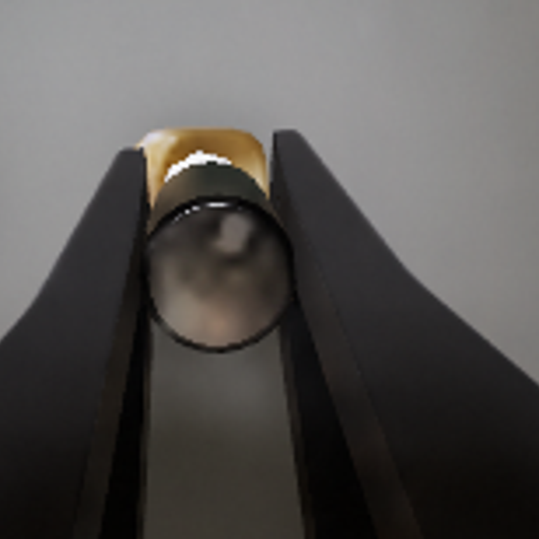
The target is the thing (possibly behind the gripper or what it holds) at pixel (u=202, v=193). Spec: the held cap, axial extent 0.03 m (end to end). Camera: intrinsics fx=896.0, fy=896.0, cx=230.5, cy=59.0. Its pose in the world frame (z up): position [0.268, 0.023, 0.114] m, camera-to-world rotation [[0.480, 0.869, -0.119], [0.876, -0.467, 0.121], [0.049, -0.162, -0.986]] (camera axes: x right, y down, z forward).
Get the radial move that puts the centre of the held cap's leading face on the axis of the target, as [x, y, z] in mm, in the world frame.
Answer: [-3.6, 0.9, 0.0]

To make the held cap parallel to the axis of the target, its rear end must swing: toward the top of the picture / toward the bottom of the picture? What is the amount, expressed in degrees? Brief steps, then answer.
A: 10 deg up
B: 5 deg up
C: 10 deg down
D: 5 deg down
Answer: Leading end at (211, 220)
20 mm back along its center line: (215, 254)
If it were straight, that would be at (216, 222)
The difference has a component of 31.6 px toward the bottom of the picture
At about 9.39 px/mm, that's 31.6 / 9.39 = 3.4 mm
Its rear end leans asin(3.4 / 20) = 10° that way, so its leading end points toward the top of the picture
So: A

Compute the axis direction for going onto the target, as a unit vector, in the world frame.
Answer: [0.00, 0.00, -1.00]

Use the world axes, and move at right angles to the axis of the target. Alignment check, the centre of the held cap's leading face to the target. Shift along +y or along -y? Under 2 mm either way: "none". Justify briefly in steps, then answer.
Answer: Move right ≈ -0.9 mm, along [0.48, 0.88, 0.00]
Move toward the bottom of the picture ≈ -3.6 mm, along [0.88, -0.48, 0.00]
y: -0.9 × 0.88 + -3.6 × -0.48 = 0.9 mm
So: none

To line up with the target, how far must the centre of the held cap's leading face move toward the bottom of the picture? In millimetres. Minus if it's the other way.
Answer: -3.6

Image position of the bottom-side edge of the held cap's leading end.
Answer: (210, 280)

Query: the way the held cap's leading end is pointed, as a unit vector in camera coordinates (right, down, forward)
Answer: [-0.05, -0.01, 1.00]

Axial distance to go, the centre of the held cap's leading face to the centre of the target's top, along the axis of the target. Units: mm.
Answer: Can't tell exactly when looking along the axis: about 8 to 22 mm. A look from the side would settle it.

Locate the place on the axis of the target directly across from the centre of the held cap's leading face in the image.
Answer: (204, 192)

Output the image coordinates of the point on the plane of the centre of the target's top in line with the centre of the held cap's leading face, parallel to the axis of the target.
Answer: (208, 218)

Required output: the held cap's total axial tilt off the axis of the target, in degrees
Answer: 10
